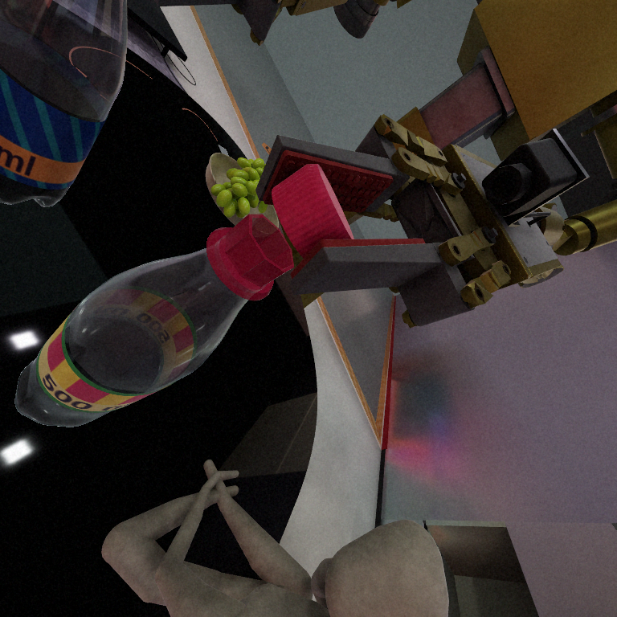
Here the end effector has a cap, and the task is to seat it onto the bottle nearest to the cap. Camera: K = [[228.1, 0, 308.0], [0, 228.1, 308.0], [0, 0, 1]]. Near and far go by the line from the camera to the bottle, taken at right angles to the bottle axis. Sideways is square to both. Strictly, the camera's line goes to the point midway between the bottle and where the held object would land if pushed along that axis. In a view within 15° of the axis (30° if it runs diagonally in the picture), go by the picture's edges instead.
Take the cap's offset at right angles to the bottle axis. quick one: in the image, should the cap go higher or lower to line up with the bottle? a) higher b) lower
a
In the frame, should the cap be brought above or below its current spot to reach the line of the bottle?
Above
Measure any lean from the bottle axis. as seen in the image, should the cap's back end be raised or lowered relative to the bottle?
it should be raised.
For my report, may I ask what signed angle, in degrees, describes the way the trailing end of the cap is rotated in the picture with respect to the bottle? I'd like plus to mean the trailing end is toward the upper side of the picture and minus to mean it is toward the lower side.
-4°
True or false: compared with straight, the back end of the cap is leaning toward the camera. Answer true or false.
false
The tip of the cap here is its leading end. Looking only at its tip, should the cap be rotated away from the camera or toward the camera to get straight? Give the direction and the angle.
Away from the camera, 5°
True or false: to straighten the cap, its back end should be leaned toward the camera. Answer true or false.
true
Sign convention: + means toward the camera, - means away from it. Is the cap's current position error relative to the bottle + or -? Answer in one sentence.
The error is -.
